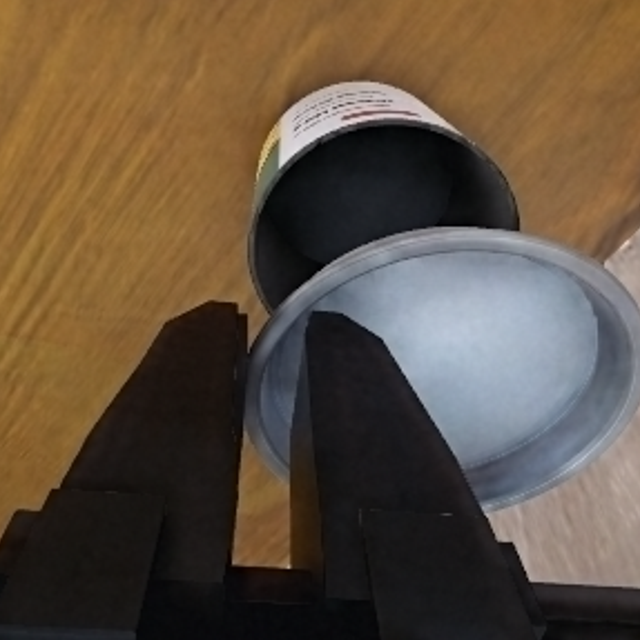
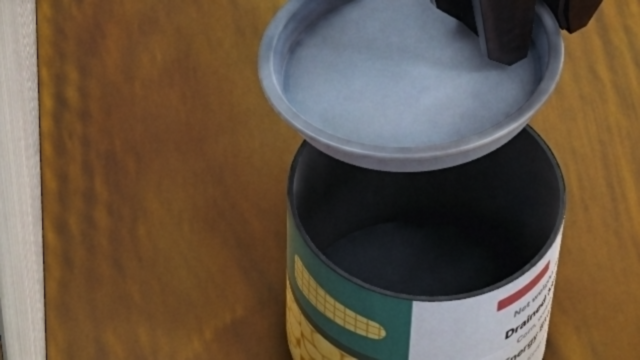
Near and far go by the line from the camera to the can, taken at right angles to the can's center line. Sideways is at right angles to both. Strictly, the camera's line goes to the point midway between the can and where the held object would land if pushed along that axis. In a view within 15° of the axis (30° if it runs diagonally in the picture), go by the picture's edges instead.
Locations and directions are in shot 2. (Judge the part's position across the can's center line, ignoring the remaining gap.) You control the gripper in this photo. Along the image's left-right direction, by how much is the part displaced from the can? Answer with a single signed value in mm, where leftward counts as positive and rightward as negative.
+5 mm

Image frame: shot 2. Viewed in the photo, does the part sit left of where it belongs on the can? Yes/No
Yes

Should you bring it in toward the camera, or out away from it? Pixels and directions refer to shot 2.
In toward the camera

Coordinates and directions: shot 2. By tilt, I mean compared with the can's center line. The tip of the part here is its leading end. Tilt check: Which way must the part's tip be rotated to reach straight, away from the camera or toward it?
The tip must be rotated 5° away from the camera.

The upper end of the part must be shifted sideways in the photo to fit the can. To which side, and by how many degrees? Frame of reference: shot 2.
Right, 5°

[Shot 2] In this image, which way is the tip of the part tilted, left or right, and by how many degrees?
Right, 5 degrees

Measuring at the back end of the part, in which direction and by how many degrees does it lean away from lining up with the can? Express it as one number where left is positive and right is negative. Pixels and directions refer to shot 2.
+5°
